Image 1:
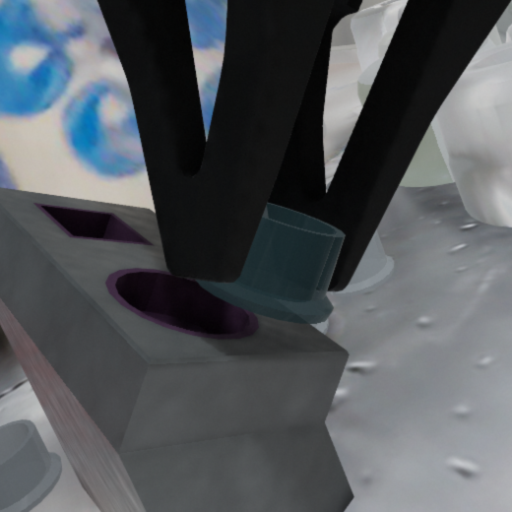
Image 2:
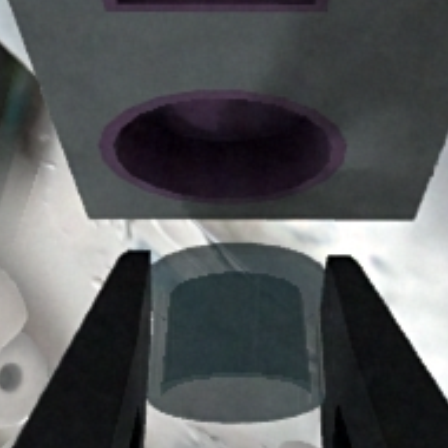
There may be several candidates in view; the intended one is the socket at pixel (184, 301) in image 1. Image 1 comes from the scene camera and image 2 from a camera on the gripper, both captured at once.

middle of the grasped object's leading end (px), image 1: (261, 294)
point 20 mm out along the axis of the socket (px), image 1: (221, 192)
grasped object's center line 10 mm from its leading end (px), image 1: (281, 234)
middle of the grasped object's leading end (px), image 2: (236, 281)
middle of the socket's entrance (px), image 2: (222, 153)
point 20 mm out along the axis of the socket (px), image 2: (218, 343)
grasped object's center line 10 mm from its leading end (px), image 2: (236, 370)
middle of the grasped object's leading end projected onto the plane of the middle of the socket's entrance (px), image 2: (237, 211)
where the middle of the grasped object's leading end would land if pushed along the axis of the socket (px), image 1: (243, 345)

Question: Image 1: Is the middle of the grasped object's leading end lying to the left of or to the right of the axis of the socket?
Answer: right

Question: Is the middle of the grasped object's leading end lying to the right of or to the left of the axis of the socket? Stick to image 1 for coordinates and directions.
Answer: right

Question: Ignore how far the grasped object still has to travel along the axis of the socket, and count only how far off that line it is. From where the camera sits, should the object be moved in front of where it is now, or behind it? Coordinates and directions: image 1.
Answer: behind

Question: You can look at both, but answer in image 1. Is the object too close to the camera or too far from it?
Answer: Too close

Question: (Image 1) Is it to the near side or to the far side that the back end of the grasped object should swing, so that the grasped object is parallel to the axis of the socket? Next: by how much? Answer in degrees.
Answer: near side, 3 degrees

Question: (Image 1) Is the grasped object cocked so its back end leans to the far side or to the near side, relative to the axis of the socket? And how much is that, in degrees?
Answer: far side, 3 degrees

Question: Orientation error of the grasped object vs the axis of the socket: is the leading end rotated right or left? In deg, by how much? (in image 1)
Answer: right, 1 degree

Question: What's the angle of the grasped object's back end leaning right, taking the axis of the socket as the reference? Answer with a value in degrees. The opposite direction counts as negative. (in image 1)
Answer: -1
